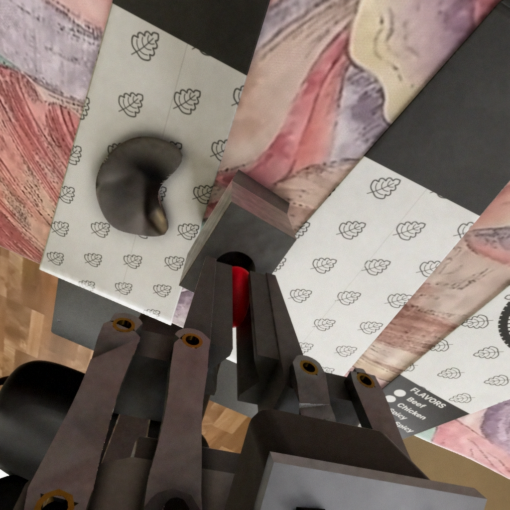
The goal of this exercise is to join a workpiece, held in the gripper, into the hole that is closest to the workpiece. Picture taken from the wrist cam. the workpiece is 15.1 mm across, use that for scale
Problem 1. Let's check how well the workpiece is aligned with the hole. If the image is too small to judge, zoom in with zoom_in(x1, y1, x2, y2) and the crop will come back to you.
zoom_in(180, 220, 310, 350)
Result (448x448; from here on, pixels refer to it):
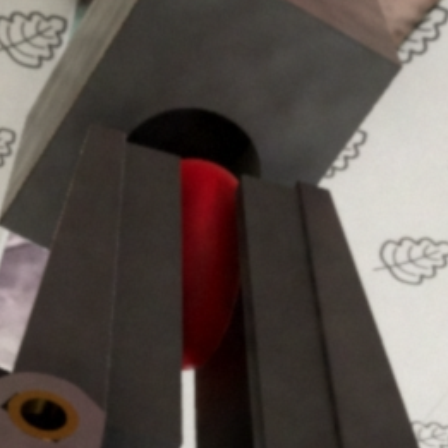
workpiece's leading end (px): [191, 204]
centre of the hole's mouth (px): [188, 174]
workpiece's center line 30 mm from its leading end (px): [185, 350]
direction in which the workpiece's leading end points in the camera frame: [-0.02, -0.52, 0.85]
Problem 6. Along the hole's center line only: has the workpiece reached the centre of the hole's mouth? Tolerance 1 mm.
no
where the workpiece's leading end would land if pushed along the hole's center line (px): [191, 170]
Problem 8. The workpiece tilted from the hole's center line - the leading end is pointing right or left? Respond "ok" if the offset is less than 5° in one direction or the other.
ok
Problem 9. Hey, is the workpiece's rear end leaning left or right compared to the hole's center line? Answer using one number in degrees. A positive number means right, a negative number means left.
-1
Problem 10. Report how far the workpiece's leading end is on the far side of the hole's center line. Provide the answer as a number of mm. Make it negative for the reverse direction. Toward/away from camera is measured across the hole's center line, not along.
-0.6
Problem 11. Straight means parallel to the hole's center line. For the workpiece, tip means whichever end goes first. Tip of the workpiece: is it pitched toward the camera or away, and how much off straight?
Toward, 7°
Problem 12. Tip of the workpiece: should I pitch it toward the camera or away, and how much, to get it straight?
Away, 7°
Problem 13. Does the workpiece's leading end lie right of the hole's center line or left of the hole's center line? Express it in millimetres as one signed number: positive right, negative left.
0.4
